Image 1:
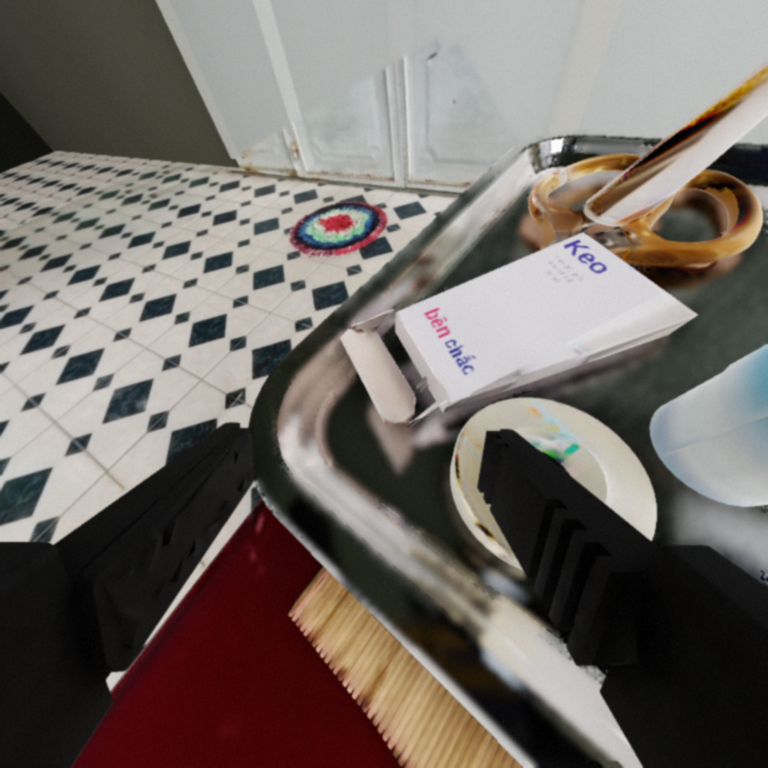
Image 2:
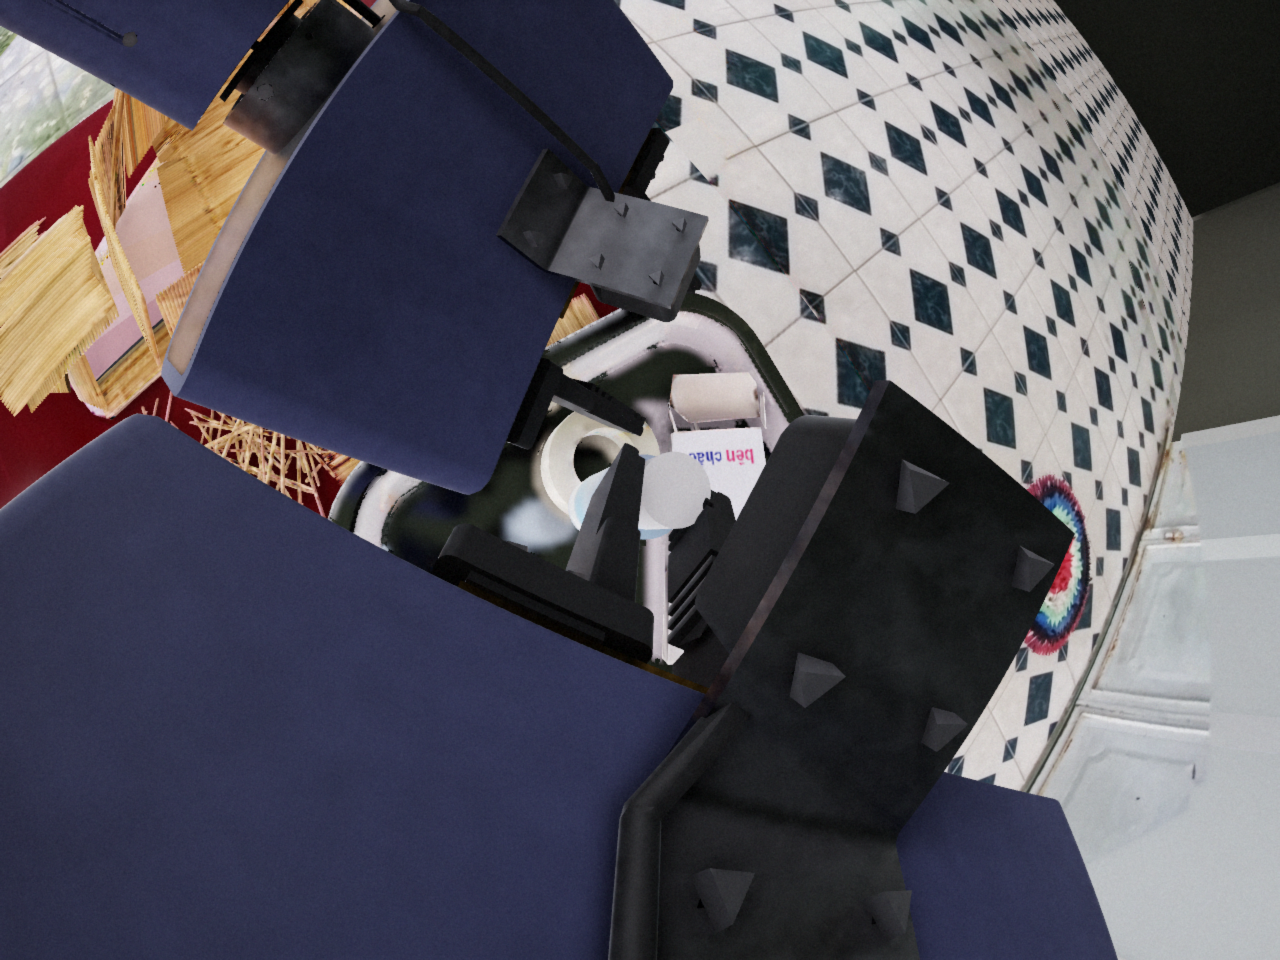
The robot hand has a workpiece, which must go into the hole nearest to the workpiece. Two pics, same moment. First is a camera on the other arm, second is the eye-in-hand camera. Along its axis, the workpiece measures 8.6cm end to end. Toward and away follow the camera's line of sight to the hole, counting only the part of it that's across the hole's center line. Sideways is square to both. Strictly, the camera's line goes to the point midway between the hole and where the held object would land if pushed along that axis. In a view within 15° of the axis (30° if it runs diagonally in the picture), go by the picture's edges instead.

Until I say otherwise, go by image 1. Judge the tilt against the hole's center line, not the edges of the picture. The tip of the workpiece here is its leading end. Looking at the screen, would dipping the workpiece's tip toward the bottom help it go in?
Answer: Yes

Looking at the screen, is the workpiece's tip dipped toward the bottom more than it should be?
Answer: No

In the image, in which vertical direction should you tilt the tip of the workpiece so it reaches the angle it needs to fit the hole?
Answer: Down

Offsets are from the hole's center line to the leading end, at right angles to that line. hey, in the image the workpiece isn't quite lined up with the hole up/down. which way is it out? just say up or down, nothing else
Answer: down

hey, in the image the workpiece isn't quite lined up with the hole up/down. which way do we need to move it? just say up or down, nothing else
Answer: up

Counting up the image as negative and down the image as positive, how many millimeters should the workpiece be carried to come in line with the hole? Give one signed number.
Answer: -11 mm

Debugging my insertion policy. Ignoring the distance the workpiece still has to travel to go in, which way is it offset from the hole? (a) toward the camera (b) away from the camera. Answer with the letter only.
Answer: b

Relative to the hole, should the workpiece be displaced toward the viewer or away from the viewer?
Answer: Toward the viewer

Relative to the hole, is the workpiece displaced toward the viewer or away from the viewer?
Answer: Away from the viewer
